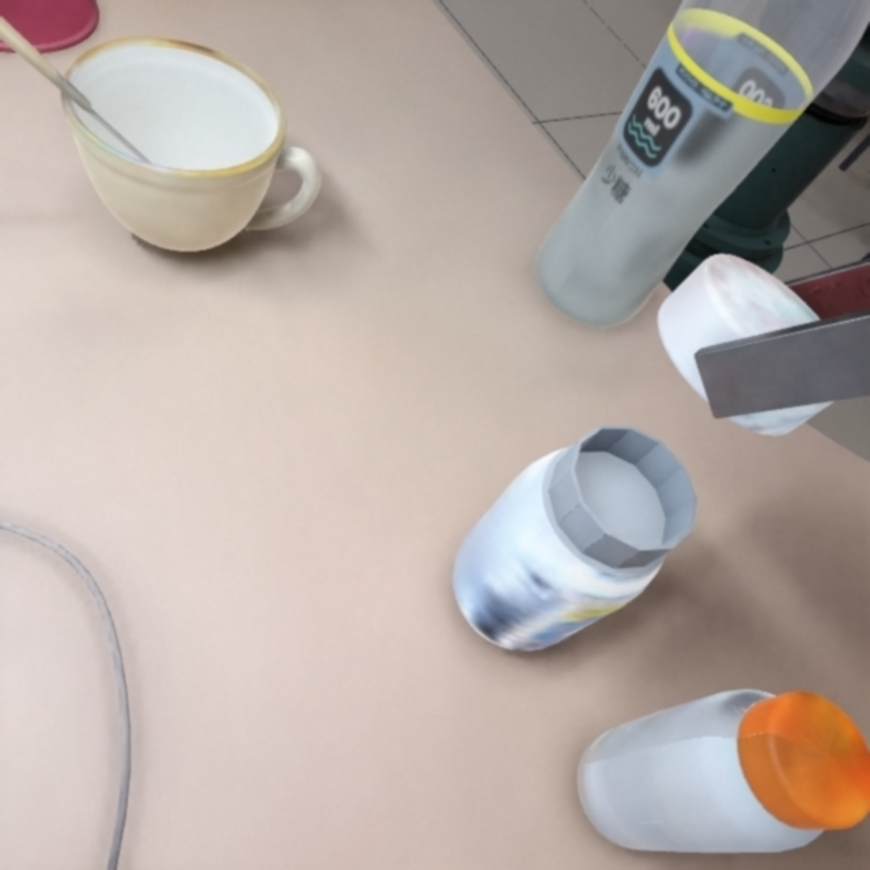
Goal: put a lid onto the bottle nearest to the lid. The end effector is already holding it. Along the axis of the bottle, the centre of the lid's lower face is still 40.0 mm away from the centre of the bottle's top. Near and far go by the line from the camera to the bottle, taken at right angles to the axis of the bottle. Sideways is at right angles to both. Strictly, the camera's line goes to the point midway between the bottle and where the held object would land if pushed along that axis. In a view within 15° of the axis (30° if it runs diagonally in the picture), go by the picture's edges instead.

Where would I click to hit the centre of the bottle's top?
(635, 484)
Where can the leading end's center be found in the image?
(725, 365)
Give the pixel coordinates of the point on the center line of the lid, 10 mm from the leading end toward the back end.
(752, 342)
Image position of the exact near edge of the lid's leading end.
(694, 391)
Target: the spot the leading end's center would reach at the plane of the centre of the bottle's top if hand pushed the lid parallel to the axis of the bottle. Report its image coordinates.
(650, 433)
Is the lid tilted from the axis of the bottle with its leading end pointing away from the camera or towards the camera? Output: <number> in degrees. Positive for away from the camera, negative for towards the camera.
-12
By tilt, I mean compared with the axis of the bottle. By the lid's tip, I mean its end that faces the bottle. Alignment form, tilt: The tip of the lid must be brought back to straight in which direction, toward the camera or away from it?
The tip must be brought back 12° away from the camera.
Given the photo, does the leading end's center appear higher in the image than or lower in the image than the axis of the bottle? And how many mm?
9.2 mm higher
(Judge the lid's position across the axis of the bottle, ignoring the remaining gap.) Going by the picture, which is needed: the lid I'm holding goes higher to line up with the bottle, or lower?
lower
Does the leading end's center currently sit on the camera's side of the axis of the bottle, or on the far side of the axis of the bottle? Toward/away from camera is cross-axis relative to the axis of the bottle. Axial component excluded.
far side
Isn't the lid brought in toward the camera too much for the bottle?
No
